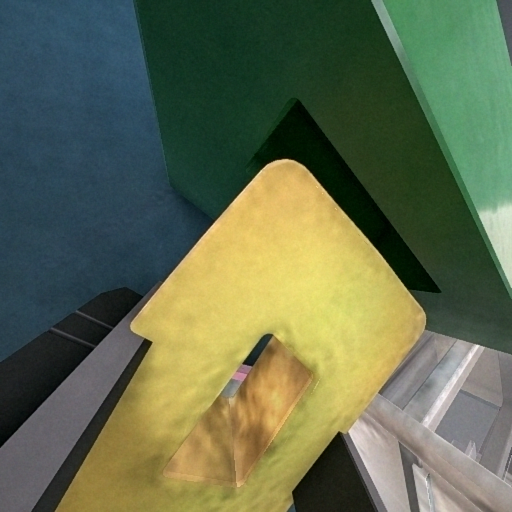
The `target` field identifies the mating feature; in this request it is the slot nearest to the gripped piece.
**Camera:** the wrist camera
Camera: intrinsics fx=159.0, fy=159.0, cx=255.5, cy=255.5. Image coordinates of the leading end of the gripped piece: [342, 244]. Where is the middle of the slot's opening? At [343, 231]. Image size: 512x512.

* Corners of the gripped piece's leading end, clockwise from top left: [261, 184], [298, 151], [431, 310], [360, 283]
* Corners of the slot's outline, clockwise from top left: [293, 92], [443, 294], [361, 283], [243, 169]
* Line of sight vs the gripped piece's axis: 69°
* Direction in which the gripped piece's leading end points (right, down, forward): [0.62, -0.79, 0.02]
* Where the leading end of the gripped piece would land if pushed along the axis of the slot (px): [346, 235]
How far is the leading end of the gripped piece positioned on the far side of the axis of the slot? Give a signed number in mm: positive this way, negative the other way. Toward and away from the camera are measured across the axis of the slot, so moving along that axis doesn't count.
1.8
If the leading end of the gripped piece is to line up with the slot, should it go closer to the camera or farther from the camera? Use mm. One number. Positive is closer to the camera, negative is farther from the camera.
1.8
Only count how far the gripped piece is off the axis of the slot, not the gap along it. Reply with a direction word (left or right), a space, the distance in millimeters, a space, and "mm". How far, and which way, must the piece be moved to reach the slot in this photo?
left 1.4 mm
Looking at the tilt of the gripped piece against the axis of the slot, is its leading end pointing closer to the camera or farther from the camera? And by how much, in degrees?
10° closer
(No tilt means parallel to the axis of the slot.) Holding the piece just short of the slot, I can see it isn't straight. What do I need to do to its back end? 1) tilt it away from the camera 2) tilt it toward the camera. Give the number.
2
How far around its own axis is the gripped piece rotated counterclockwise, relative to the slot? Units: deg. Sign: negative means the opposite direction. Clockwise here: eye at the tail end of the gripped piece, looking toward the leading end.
1
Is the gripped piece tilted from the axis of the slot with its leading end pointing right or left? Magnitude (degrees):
11° right
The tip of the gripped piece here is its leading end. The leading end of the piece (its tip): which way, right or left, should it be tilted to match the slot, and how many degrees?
Left, 11°
